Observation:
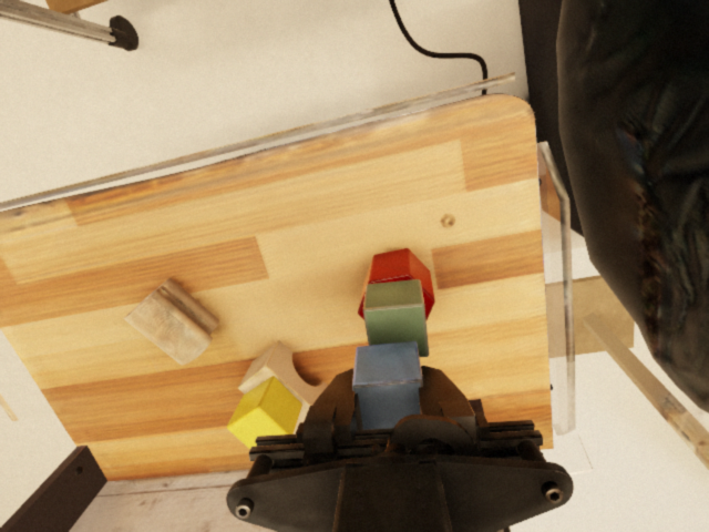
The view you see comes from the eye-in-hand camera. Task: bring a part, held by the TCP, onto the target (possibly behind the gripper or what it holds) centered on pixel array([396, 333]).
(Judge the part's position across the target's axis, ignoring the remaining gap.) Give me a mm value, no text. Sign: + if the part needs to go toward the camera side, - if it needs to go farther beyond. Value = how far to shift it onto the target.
18
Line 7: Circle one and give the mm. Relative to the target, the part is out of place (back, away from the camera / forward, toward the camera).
Back, away from the camera, 18 mm
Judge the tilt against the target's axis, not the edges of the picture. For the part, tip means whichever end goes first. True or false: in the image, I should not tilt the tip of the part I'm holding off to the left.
True
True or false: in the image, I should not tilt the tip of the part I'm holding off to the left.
True
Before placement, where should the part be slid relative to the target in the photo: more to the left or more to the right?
It should be slid more to the right.
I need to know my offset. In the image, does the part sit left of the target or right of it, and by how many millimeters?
Left of it, 4 mm
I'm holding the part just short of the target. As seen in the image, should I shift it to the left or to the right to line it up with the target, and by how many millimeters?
To the right, 4 mm
